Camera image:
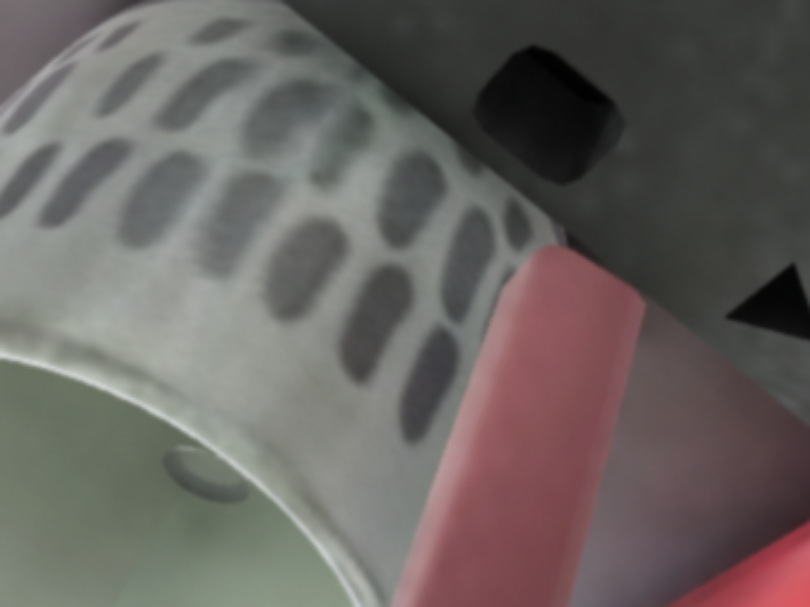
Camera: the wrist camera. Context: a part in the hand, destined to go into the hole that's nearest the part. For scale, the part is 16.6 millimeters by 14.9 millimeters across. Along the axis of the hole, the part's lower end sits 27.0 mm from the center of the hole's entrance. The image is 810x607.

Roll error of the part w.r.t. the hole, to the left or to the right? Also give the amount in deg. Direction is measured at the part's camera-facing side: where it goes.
5 deg left
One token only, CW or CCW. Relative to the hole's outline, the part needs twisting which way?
CW
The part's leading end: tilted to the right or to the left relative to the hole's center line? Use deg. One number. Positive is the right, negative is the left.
-4
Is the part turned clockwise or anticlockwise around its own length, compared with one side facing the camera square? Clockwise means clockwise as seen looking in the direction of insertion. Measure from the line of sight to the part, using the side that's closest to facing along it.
clockwise
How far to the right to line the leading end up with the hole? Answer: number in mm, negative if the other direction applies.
-13.0
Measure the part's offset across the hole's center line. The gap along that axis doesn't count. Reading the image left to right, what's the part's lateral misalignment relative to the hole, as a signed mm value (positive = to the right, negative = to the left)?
+13.0 mm
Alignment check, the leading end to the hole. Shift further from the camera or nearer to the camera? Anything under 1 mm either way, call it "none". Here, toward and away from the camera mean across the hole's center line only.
nearer
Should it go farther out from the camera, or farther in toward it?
Farther in toward the camera, 5.6 mm.
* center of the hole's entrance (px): (547, 117)
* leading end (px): (571, 304)
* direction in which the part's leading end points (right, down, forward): [0.24, -0.70, 0.67]
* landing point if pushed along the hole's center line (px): (619, 187)
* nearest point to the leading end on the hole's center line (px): (492, 230)
